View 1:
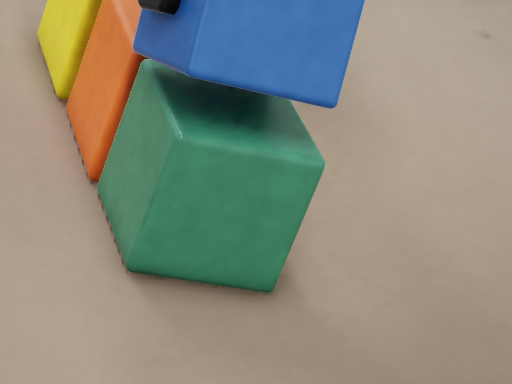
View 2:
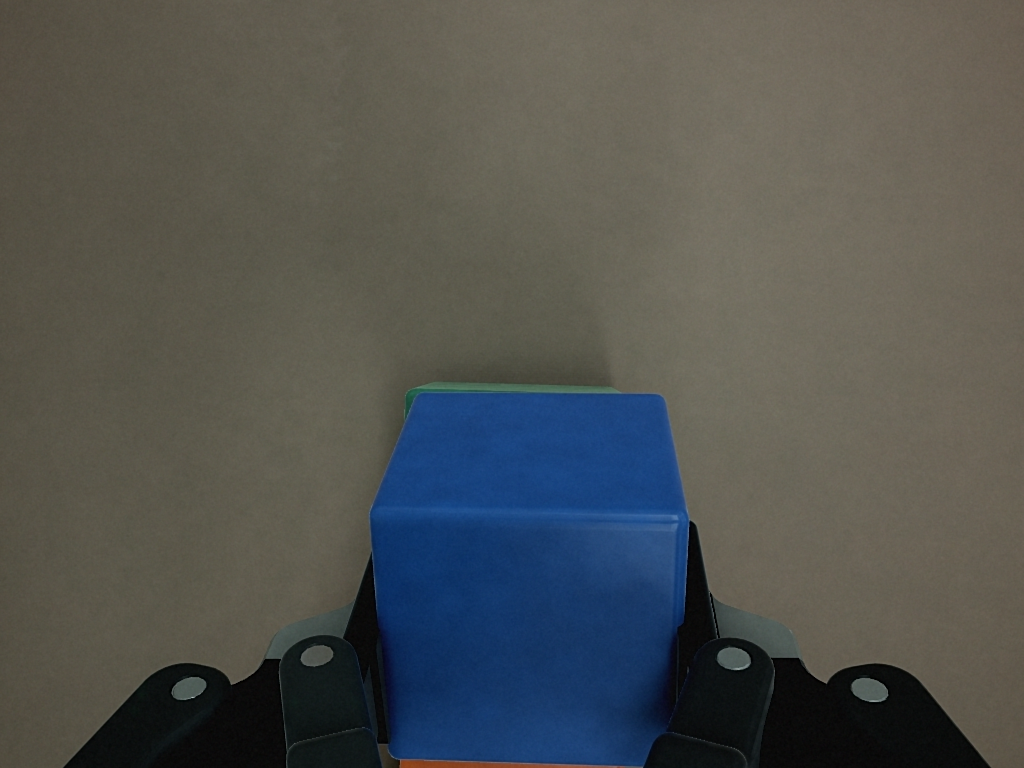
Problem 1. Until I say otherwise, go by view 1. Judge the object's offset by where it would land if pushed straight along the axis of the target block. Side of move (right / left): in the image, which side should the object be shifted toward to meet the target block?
Right
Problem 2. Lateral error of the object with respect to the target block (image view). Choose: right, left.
Left
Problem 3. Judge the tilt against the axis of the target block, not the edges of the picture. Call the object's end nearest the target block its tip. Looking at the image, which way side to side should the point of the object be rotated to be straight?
Left
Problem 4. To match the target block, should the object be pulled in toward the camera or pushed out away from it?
Pushed out
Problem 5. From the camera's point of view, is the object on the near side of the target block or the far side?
The near side.
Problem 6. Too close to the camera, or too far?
Too close.
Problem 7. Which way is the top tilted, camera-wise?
Away from the camera.
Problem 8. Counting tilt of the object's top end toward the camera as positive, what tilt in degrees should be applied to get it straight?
18.8°
